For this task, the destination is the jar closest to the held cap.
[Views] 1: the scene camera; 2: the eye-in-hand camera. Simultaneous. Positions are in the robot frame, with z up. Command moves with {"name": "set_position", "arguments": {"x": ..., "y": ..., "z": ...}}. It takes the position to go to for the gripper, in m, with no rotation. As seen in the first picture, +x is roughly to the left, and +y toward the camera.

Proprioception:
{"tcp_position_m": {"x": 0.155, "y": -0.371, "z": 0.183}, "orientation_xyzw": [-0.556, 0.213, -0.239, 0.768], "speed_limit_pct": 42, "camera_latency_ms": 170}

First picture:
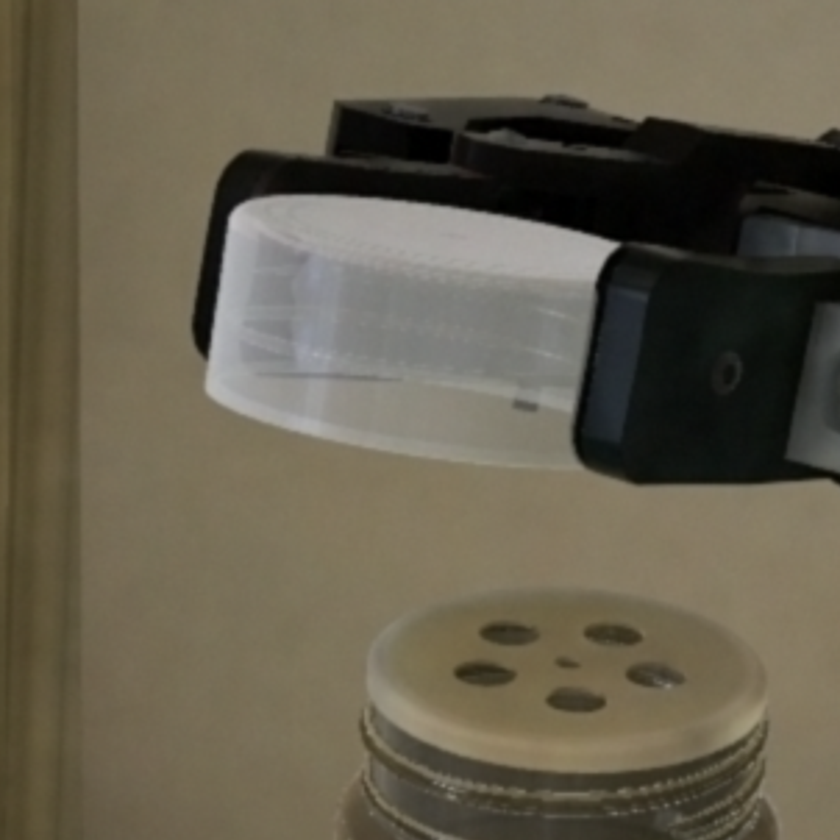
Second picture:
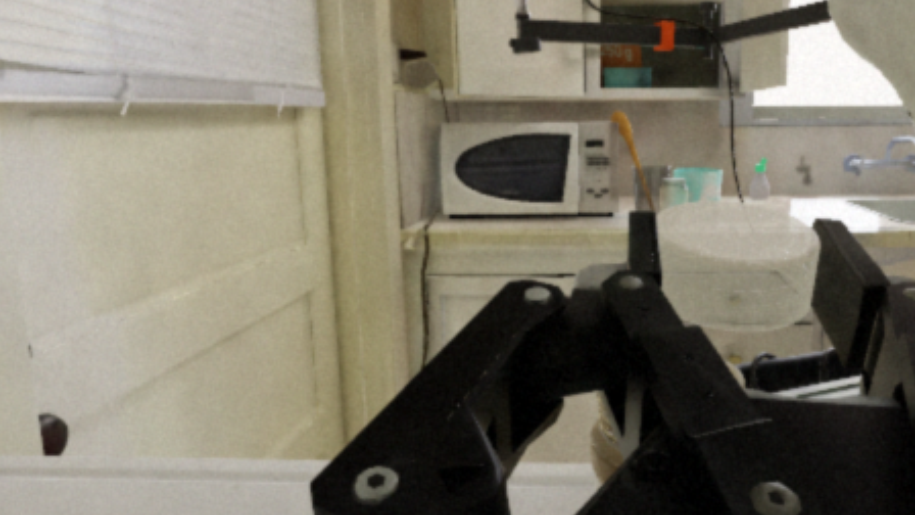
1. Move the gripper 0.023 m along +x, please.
{"name": "set_position", "arguments": {"x": 0.178, "y": -0.371, "z": 0.183}}
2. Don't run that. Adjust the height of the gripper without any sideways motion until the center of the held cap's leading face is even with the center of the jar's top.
{"name": "set_position", "arguments": {"x": 0.155, "y": -0.371, "z": 0.161}}
